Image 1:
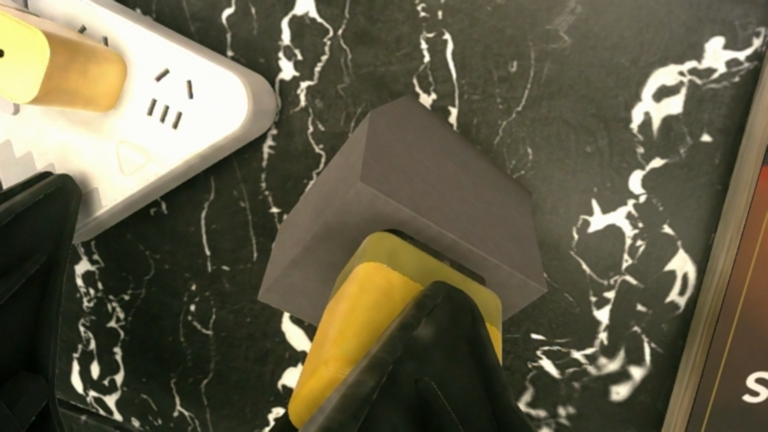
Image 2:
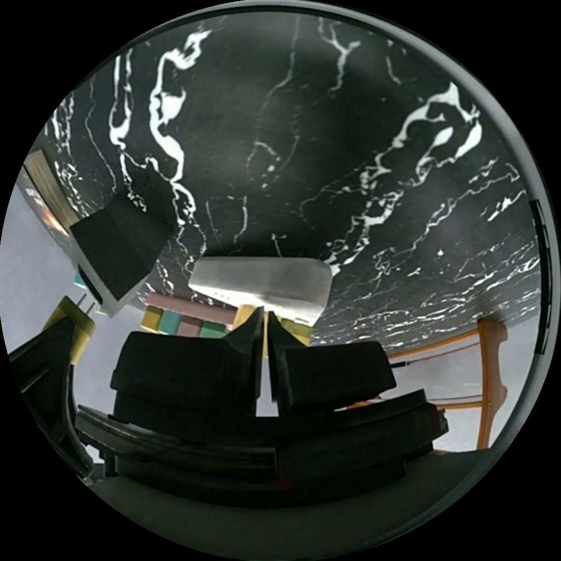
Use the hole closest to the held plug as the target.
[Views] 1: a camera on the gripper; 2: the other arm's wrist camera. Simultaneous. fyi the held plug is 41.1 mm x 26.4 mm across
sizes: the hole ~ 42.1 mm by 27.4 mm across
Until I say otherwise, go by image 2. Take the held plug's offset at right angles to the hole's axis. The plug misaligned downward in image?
Yes
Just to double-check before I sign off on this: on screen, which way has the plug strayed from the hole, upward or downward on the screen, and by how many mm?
Downward, 10.2 mm
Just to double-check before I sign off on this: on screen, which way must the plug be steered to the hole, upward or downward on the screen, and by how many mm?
Upward, 10.2 mm
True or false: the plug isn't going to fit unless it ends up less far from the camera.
True
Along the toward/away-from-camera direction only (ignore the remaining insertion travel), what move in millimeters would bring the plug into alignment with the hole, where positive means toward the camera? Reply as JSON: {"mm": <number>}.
{"mm": 11.6}
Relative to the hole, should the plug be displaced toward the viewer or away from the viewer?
Toward the viewer
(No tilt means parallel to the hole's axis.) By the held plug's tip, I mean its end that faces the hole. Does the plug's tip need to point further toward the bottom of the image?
Yes
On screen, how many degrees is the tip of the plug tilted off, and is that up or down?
10.0°, up
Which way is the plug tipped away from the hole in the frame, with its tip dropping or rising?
rising
